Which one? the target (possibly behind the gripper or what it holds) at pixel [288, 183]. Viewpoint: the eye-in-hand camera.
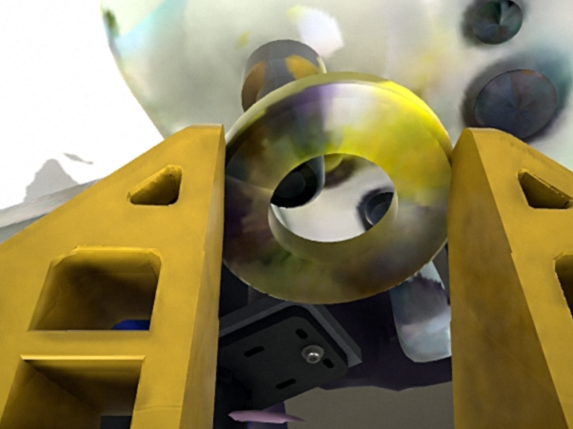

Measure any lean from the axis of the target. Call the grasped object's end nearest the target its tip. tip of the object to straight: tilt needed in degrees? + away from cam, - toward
-6°

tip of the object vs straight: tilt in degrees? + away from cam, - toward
+6°

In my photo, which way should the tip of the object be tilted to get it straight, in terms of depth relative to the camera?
Toward the camera

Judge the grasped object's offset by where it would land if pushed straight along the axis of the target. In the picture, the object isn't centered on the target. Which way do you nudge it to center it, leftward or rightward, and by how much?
Leftward, 5.8 mm

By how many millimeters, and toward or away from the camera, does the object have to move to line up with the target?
1.8 mm away from the camera.

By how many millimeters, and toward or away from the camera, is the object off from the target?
1.8 mm toward the camera.
